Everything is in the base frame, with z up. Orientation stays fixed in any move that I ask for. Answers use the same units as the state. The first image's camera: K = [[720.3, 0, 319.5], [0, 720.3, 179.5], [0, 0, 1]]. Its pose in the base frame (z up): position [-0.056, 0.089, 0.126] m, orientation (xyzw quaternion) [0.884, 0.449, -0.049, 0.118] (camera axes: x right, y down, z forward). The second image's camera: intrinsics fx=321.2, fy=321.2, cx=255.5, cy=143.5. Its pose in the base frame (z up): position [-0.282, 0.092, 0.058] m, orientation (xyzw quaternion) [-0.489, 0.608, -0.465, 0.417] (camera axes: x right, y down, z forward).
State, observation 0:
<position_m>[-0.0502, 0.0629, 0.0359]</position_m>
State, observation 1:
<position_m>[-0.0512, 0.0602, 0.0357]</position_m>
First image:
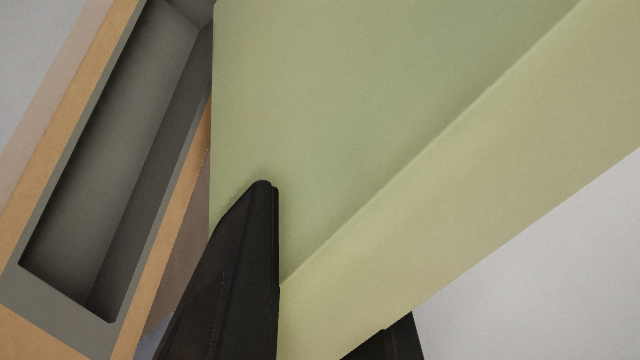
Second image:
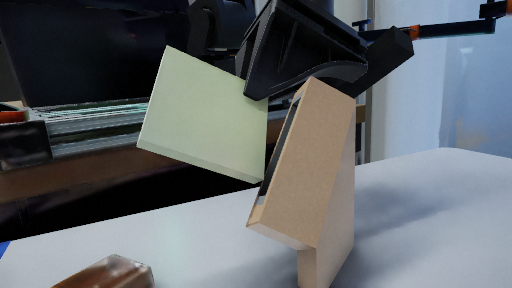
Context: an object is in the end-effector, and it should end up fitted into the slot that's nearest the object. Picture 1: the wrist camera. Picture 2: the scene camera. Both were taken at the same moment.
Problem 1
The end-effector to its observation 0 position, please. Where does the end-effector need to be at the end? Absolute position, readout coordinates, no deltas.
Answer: [-0.0502, 0.0629, 0.0359]
